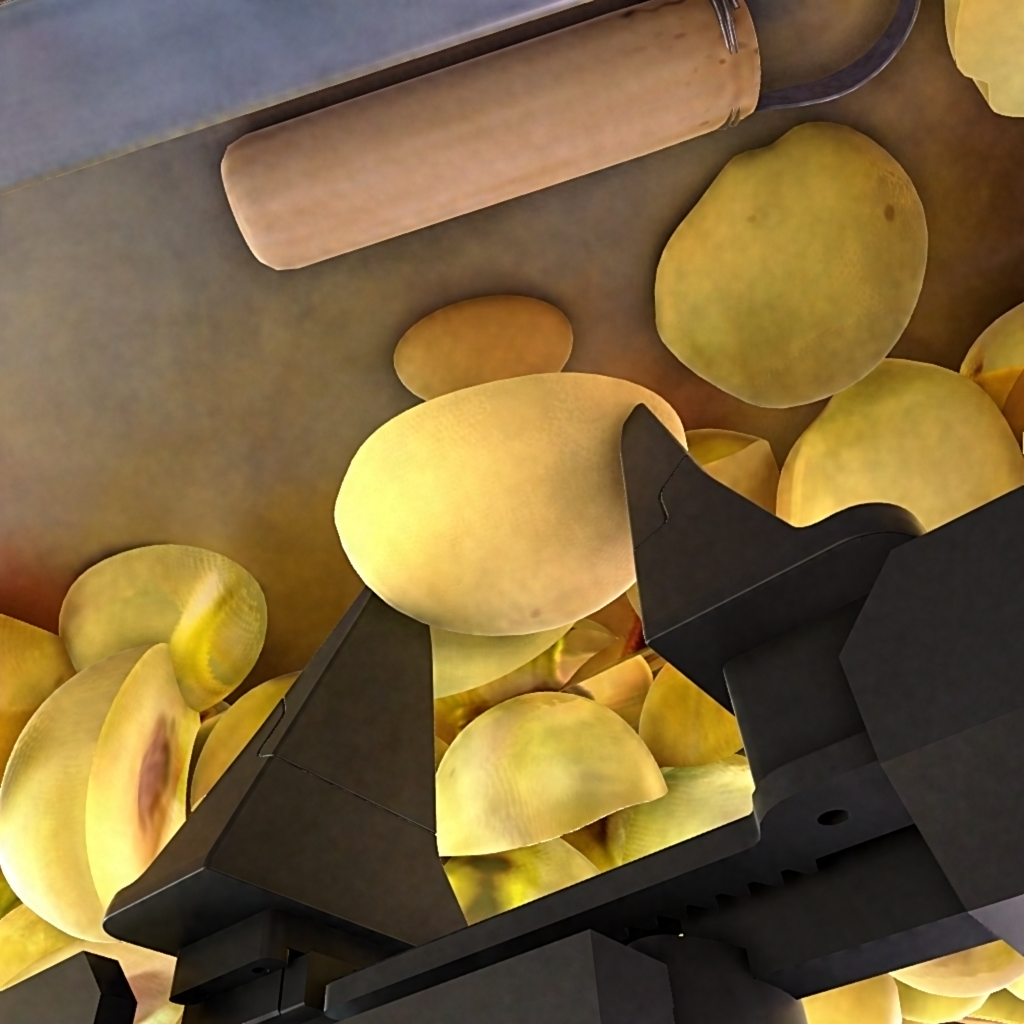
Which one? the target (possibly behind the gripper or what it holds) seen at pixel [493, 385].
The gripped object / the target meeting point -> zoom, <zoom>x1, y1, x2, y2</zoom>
<zoom>220, 250, 760, 790</zoom>
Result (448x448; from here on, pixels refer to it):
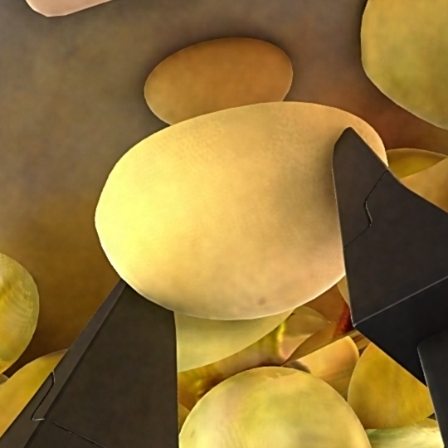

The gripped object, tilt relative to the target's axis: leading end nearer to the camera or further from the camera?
Nearer

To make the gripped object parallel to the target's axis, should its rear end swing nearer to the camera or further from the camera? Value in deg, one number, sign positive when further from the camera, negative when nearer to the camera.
-5

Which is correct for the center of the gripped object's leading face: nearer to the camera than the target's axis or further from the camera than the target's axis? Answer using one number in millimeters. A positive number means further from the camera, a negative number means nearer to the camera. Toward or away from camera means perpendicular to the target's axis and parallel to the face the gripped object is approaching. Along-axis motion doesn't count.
-2

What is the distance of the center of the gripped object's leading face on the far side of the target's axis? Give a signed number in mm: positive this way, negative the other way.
-2

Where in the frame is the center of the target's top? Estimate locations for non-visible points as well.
(227, 112)

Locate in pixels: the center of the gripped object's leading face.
(242, 195)

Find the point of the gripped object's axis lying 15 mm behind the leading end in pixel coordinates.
(256, 246)

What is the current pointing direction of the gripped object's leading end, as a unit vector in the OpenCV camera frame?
[-0.22, -0.78, 0.58]

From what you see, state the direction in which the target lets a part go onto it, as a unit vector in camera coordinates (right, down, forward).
[-0.21, -0.73, 0.66]

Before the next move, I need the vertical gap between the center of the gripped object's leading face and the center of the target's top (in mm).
32

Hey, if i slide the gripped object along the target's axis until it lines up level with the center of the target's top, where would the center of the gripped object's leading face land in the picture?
(217, 108)
